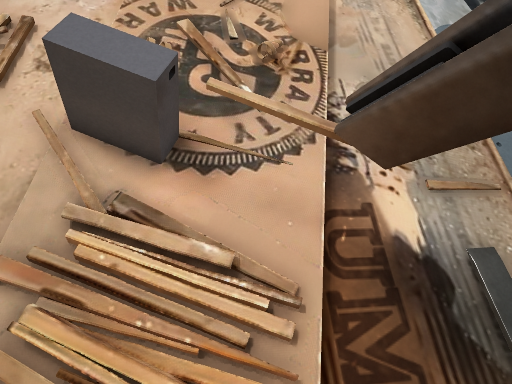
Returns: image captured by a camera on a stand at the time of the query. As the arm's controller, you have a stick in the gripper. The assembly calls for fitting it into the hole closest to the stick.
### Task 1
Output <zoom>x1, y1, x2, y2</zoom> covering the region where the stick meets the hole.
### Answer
<zoom>120, 10, 260, 150</zoom>
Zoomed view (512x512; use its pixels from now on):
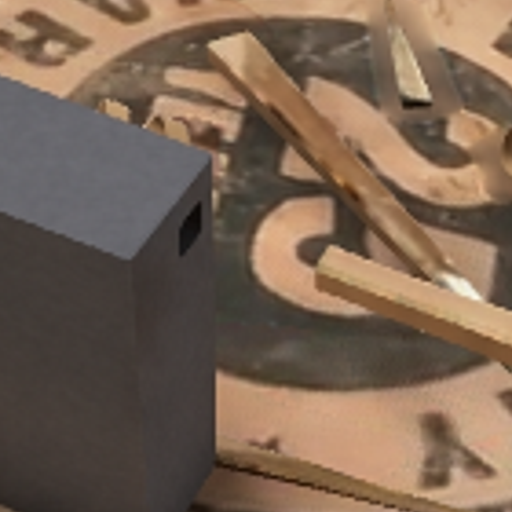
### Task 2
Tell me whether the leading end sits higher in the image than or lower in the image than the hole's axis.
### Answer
Higher
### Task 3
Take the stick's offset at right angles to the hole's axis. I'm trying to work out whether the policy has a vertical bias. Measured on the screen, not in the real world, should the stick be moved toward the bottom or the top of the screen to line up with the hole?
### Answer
Bottom
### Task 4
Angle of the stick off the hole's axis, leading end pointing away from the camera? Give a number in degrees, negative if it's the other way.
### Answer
+1
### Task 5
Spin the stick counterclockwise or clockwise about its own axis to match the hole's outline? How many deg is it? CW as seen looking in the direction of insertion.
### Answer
Unclear from this view: probably between 15° clockwise and 20° counterclockwise. A closer look or another angle would help.
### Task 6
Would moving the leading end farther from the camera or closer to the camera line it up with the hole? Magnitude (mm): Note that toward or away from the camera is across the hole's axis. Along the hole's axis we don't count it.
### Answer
Farther, 8.1 mm
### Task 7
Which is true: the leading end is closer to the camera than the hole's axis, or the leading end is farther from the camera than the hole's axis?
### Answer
Closer
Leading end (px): (323, 267)
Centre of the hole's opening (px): (190, 229)
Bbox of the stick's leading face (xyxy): [314, 241, 332, 293]
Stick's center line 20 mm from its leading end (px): (471, 323)
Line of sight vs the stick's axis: 74°
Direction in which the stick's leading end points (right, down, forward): [-0.92, -0.37, 0.09]
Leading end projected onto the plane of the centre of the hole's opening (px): (172, 210)
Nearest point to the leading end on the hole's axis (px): (336, 283)
